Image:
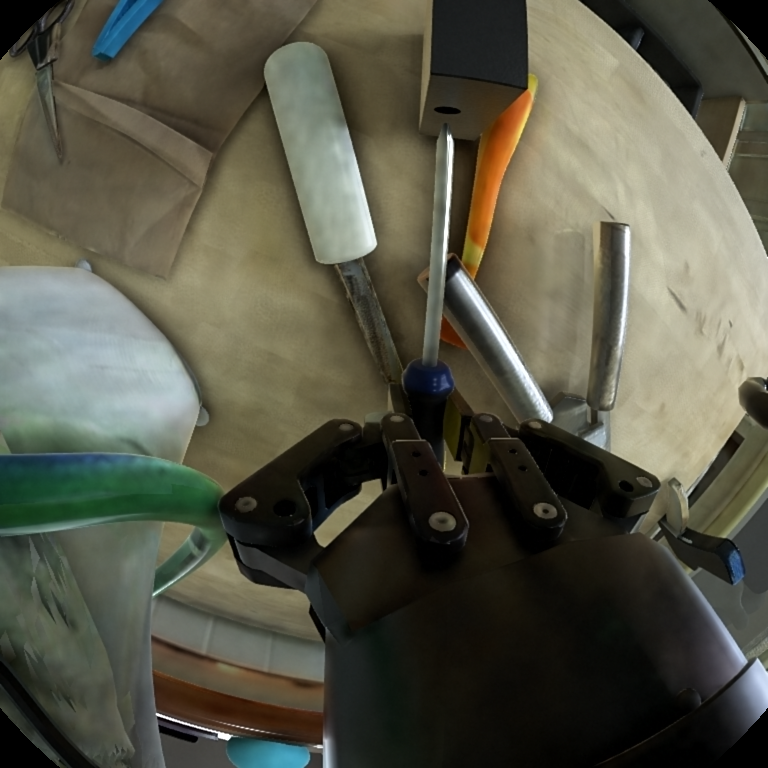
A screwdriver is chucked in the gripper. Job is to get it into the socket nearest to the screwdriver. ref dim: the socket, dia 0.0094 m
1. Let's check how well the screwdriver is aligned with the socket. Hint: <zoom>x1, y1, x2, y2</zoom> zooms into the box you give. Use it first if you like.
<zoom>400, 90, 510, 200</zoom>
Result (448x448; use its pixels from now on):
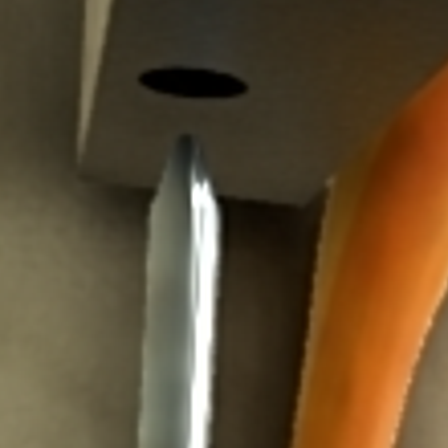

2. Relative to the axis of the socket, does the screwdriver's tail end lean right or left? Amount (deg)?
right, 1°

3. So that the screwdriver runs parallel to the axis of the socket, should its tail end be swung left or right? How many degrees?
left, 1°

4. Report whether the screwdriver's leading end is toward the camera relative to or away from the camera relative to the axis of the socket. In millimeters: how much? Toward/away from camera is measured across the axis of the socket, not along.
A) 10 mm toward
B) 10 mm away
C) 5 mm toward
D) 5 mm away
B

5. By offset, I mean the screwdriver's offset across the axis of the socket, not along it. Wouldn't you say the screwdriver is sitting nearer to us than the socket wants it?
No

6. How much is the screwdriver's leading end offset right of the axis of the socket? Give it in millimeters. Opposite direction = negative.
0

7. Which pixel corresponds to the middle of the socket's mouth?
(192, 83)

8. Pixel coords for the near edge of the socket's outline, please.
(193, 67)

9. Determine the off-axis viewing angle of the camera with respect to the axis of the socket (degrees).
72°

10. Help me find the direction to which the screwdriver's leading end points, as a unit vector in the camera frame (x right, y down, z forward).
[0.03, -0.88, -0.47]

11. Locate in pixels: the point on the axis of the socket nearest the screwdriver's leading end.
(191, 108)

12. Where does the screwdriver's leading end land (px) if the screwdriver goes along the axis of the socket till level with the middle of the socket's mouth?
(189, 112)

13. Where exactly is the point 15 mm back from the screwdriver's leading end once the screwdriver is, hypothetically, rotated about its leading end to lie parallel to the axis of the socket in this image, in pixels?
(179, 283)

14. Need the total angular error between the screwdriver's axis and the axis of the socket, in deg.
1°
